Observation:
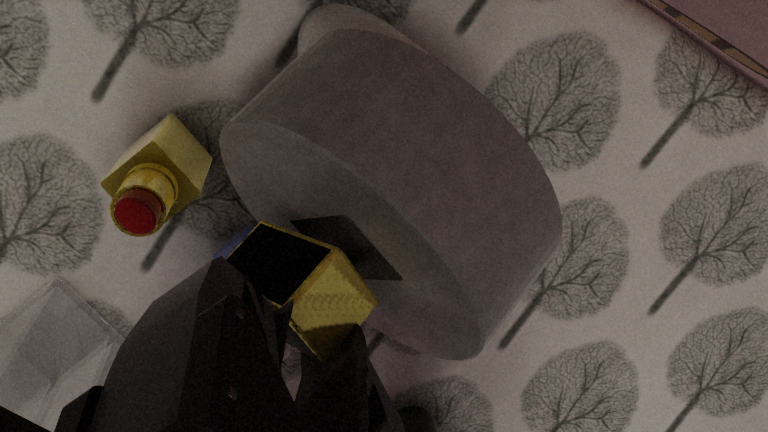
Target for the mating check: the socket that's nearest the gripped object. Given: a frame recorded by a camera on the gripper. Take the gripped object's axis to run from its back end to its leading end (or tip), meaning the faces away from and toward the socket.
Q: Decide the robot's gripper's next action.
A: Twist the gripped object 19° counterclockwise, as seen from its back end. Move the gripped object 2.8 mm right and 2.6 mm toward the camera. Then slide it straight in.
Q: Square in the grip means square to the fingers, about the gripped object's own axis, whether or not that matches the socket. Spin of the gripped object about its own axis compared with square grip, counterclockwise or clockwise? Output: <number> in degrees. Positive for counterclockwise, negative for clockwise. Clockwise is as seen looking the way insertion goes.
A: -10
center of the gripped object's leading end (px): [320, 258]
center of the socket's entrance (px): [343, 249]
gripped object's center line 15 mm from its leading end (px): [283, 301]
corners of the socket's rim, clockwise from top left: [289, 220], [345, 214], [405, 280], [342, 278]
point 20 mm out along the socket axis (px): [293, 306]
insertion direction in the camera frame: [0.61, -0.69, 0.38]
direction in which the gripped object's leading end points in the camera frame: [0.61, -0.71, 0.35]
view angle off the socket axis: 71°
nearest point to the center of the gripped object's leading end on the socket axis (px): [331, 263]
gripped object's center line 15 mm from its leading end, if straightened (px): [282, 301]
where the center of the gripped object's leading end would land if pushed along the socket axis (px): [333, 244]
